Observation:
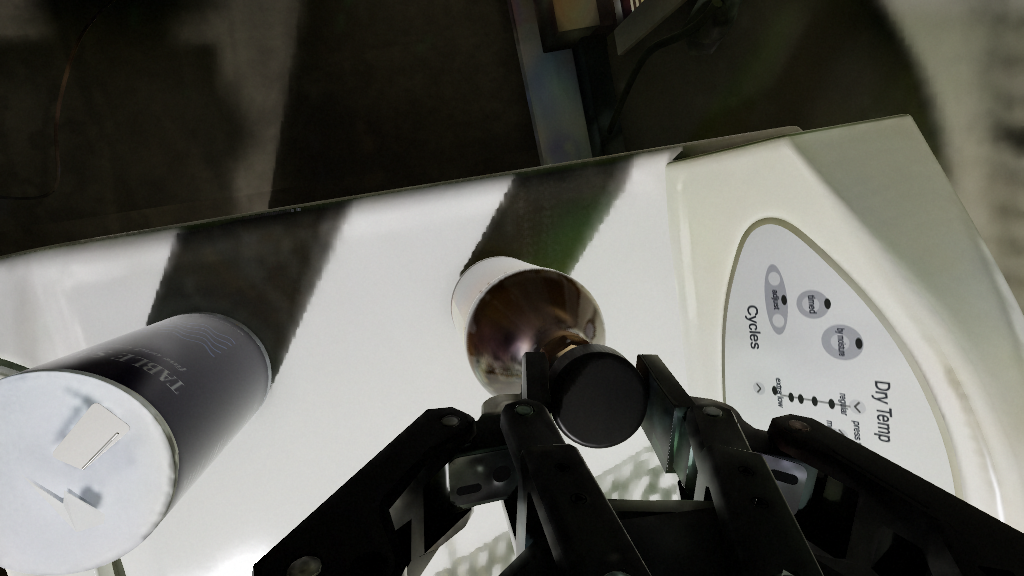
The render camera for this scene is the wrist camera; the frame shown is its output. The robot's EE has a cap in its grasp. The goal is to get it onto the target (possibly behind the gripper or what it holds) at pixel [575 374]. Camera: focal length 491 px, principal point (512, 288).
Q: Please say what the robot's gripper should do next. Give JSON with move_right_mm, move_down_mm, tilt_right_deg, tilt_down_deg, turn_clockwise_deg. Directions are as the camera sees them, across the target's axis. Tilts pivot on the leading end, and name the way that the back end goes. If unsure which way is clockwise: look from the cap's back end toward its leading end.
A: {"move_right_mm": 0.1, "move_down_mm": 0.1, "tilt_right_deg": 10, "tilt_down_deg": 4, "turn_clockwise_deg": 0}
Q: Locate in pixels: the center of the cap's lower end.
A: (591, 389)
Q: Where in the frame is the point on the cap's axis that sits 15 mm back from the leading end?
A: (599, 401)
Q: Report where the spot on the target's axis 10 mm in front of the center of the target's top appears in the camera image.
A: (583, 382)
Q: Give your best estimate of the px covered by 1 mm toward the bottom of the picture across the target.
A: 2.6
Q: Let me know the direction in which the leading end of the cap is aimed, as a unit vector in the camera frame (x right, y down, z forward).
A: [-0.01, -0.05, 1.00]
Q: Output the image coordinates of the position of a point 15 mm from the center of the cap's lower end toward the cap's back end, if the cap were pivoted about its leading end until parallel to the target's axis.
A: (608, 404)
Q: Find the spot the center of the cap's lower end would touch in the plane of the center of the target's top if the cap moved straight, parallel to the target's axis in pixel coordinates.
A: (574, 373)
